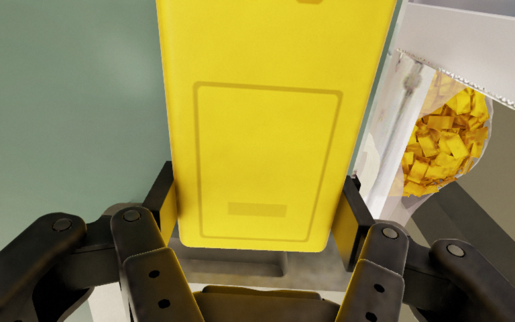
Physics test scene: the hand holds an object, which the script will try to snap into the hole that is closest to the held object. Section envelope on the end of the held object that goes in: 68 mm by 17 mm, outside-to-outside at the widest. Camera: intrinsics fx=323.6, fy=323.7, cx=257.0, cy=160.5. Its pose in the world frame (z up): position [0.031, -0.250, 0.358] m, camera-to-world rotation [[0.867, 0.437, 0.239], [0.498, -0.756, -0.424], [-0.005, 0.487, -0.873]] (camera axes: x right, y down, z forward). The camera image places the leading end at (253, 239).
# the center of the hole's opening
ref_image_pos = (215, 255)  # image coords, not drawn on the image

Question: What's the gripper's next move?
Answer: Swing the object's rear end 6° further from the camera, pivoting on its leading end. Shift the object 18.0 mm to the left. Then push it straight in.

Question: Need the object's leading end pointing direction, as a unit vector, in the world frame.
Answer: [0.43, -0.90, -0.11]

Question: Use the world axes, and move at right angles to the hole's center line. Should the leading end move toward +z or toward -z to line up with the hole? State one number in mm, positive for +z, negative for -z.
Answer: -1.3

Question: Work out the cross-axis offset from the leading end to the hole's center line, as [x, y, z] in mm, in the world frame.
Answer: [-16.3, -7.7, -1.3]

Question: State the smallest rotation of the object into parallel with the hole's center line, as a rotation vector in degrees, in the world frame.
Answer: [-6, -3, -1]
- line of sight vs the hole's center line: 44°
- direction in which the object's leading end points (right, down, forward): [-0.07, 0.81, 0.58]
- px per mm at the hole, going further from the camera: 1.5
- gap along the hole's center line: 13.5 mm
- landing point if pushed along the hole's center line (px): (251, 260)
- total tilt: 6°
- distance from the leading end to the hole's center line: 18.1 mm
